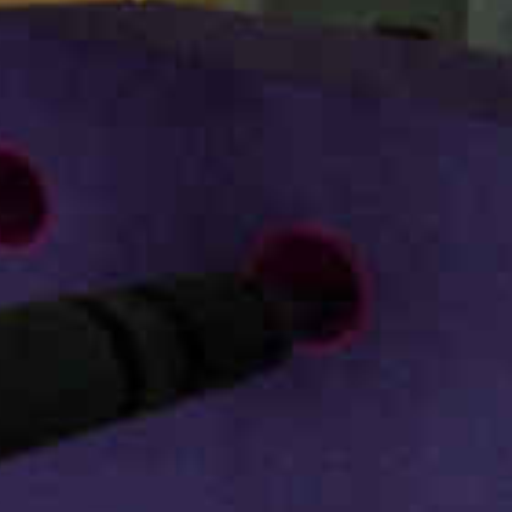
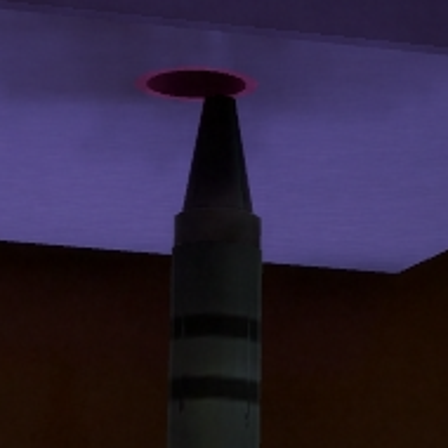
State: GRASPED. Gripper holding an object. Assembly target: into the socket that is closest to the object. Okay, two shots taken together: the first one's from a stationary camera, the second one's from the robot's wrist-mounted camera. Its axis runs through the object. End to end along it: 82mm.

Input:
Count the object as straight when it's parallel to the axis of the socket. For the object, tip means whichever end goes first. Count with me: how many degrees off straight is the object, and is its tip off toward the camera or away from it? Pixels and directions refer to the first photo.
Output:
2 degrees, away from the camera.
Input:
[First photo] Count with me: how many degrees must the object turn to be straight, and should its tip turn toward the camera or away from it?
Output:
2 degrees, toward the camera.
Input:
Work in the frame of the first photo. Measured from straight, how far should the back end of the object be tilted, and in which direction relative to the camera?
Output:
2°, away from the camera
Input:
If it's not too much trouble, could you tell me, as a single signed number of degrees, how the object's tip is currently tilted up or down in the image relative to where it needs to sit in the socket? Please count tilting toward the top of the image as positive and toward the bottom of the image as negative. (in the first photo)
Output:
-5°
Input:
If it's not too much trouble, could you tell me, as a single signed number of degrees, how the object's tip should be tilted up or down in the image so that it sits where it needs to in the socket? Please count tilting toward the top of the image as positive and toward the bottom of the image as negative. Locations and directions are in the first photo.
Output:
+5°
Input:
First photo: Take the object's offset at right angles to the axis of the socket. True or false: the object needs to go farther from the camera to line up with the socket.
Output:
True
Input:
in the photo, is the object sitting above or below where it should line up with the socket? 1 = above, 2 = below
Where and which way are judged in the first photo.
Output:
2
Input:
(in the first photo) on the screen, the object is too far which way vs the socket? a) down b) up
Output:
a
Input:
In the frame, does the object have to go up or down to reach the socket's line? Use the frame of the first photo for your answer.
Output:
It has to go up in the frame.
